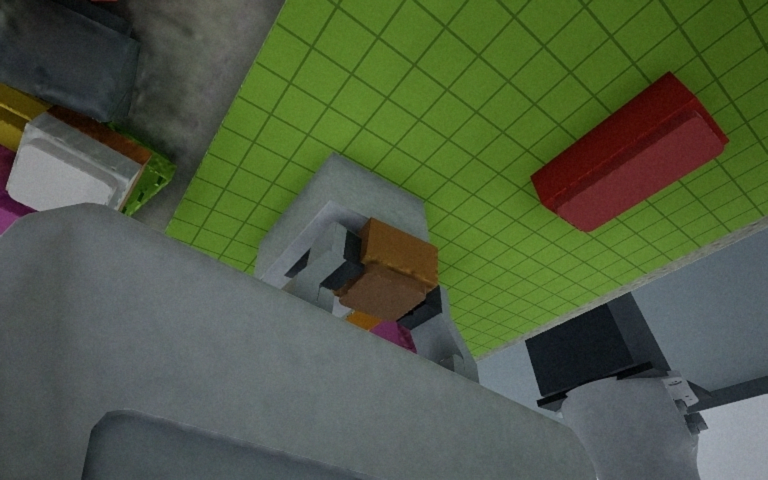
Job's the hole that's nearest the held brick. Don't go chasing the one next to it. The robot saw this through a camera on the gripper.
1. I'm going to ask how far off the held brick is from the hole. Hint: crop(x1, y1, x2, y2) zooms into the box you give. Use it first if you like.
crop(230, 50, 580, 400)
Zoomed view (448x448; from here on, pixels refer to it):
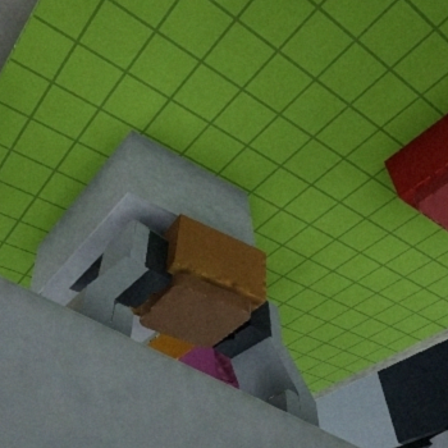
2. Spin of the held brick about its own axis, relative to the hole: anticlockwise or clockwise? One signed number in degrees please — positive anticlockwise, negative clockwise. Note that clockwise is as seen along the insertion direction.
7
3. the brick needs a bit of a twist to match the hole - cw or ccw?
cw
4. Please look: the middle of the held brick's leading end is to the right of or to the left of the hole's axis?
right
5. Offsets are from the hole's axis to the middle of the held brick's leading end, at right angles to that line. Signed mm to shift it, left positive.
23.0 mm
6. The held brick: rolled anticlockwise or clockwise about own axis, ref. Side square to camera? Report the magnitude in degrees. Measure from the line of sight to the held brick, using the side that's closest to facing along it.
27° clockwise
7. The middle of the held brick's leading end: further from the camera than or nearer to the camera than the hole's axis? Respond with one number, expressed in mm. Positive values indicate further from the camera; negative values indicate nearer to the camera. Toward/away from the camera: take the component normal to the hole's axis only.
-17.4
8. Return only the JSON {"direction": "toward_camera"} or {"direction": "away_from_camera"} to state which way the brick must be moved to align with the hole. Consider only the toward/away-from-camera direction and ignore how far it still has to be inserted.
{"direction": "away_from_camera"}
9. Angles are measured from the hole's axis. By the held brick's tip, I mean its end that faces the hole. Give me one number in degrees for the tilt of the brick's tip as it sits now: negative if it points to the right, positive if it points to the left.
-7°
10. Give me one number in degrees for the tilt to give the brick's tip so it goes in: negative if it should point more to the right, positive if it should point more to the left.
+7°
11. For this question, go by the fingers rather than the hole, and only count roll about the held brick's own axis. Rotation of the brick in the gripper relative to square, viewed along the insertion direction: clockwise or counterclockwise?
Counterclockwise
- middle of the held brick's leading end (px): (199, 258)
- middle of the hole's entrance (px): (132, 281)
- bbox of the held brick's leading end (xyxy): [136, 212, 266, 297]
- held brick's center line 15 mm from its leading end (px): (195, 296)
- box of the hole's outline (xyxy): [68, 238, 198, 316]
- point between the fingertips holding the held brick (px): (195, 271)
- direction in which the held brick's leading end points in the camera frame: [0.08, -0.76, 0.65]
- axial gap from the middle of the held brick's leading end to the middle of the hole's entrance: 3.9 mm
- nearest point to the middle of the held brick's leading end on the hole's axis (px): (132, 290)
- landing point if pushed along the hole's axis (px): (198, 249)
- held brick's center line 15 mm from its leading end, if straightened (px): (201, 296)
